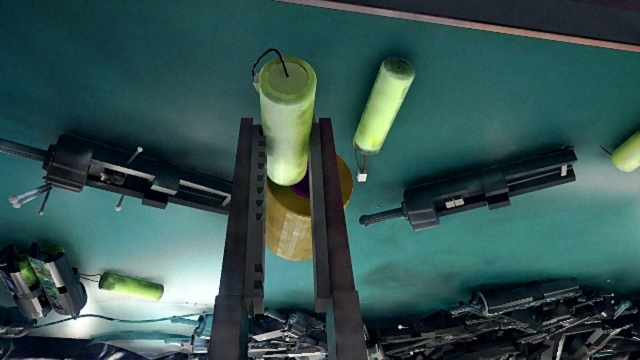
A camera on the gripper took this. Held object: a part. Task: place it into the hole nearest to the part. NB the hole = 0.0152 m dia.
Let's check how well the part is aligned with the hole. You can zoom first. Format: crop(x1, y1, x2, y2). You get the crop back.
crop(170, 50, 370, 250)
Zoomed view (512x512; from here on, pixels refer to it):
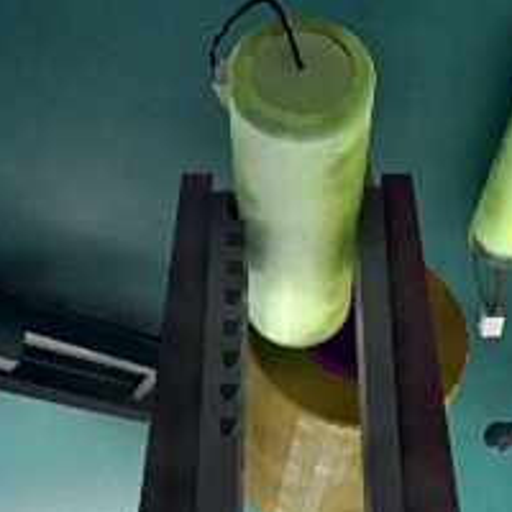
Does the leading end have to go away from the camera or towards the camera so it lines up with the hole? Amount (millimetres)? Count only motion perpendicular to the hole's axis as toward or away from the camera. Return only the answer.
1.8 mm away
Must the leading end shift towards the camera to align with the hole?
no
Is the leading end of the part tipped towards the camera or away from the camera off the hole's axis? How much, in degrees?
10° away
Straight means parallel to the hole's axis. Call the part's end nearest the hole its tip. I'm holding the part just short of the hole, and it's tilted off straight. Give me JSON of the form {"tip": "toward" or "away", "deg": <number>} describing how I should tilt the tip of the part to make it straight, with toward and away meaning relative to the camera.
{"tip": "toward", "deg": 10}
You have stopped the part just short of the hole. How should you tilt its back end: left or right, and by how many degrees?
Right, 4°
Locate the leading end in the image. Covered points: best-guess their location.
(297, 303)
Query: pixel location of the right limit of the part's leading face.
(348, 314)
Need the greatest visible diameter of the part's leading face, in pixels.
104
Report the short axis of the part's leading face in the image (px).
93
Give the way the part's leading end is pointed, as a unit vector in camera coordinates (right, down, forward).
[-0.08, 0.42, 0.91]
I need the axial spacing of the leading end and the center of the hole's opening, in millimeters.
4.4
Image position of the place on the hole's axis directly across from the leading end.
(365, 310)
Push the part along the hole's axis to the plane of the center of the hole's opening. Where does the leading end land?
(293, 320)
